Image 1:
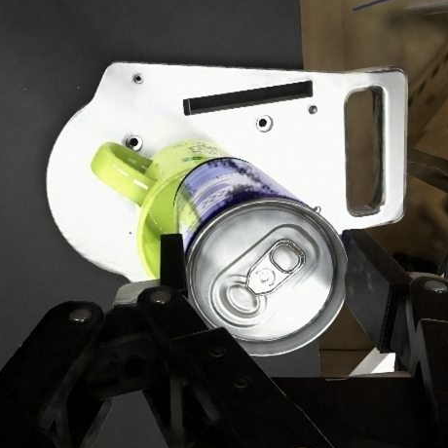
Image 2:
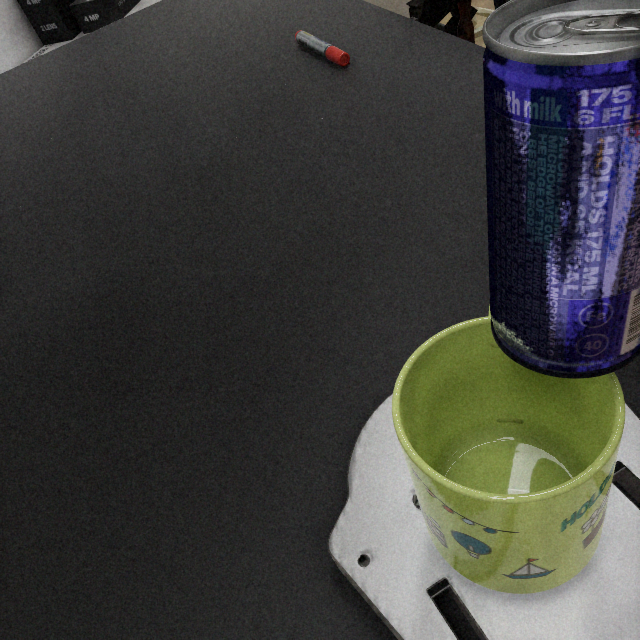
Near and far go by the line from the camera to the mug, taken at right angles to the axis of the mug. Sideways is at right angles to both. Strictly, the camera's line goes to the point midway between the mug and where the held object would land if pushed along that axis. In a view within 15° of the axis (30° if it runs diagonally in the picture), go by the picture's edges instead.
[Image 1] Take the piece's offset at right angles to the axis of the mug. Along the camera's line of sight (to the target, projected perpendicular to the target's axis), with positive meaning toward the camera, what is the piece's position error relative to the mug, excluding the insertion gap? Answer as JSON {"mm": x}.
{"mm": 22.5}

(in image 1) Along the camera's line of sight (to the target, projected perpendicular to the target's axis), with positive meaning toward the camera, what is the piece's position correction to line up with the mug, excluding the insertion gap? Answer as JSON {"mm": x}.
{"mm": -22.5}

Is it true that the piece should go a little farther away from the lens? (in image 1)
Yes

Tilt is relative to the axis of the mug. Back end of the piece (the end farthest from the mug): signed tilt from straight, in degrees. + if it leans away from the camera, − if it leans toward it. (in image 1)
-5°

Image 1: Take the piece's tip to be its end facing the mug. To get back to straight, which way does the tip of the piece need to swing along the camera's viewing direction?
Toward the camera

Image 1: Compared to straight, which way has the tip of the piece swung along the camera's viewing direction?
Away from the camera

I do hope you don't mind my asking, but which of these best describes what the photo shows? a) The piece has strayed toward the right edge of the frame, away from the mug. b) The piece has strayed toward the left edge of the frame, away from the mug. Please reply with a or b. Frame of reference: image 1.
a

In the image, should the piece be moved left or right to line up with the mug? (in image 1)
Left

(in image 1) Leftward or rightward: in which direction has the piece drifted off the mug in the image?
Rightward
